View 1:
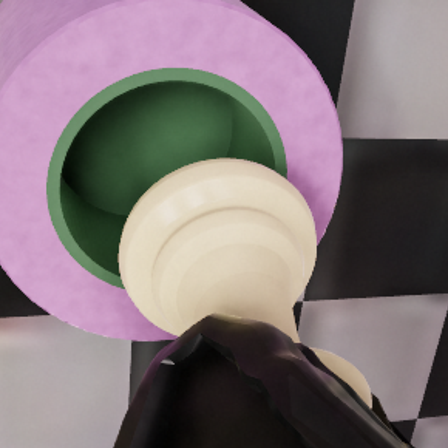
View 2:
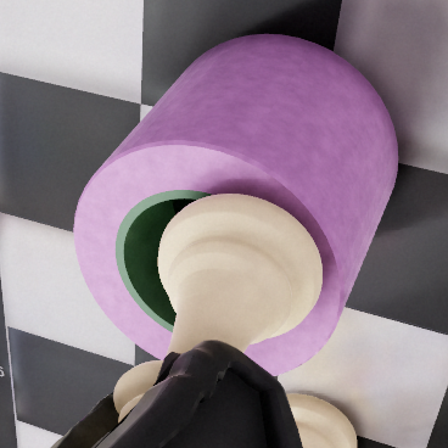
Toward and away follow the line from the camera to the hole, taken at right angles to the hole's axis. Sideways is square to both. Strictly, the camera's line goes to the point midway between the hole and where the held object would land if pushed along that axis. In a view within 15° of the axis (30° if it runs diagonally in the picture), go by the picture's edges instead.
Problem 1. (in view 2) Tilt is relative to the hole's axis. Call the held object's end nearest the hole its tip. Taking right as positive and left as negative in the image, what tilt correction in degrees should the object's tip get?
4°
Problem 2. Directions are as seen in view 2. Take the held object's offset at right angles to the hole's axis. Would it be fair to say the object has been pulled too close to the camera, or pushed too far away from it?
pulled
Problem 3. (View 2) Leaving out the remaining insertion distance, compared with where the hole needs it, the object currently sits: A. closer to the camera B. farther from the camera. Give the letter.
A
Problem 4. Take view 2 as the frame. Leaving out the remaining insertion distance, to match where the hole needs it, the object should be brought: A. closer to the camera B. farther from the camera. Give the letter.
B
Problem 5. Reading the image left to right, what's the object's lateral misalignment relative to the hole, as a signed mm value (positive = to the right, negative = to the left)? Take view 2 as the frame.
+4.6 mm
